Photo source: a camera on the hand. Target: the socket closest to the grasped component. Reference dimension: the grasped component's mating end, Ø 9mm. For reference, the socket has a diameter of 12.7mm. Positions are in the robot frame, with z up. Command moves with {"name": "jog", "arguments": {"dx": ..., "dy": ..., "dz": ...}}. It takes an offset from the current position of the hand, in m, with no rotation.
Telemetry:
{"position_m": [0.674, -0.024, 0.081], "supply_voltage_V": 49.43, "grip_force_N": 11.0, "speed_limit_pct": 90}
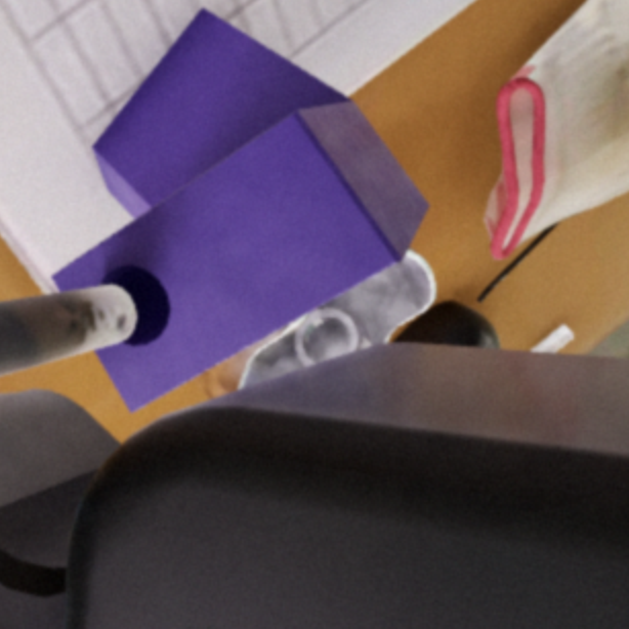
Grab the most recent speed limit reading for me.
90%
